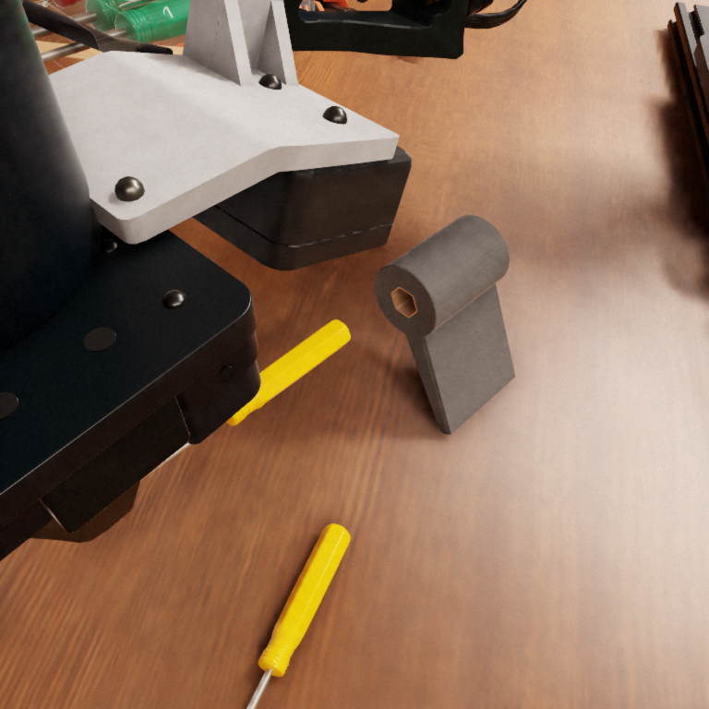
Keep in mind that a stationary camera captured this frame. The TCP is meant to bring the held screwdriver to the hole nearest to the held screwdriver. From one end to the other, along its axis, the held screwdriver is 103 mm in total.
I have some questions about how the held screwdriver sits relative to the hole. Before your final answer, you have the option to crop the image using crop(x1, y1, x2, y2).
crop(260, 230, 450, 420)
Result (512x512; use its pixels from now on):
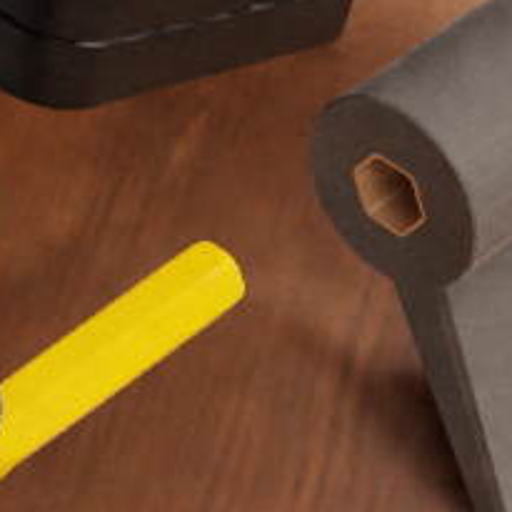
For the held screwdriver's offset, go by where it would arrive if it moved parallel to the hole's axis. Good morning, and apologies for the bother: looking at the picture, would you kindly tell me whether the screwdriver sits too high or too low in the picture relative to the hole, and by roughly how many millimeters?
Too high, by 4.6 mm
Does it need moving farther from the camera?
No.
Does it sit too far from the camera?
Yes.
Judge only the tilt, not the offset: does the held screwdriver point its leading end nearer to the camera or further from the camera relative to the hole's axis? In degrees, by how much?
Nearer, 1°
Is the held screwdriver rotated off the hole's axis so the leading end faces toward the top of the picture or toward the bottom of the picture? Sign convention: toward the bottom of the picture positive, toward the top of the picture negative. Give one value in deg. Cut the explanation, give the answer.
-1
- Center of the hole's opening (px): (389, 195)
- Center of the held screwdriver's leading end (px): (225, 266)
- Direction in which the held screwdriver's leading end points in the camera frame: [0.68, -0.52, 0.52]
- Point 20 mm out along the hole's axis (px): (286, 267)
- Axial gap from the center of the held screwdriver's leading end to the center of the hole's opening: 26.5 mm
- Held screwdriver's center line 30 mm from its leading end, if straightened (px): (49, 388)
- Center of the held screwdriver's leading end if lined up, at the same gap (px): (251, 292)
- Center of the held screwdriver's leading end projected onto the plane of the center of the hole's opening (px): (363, 171)
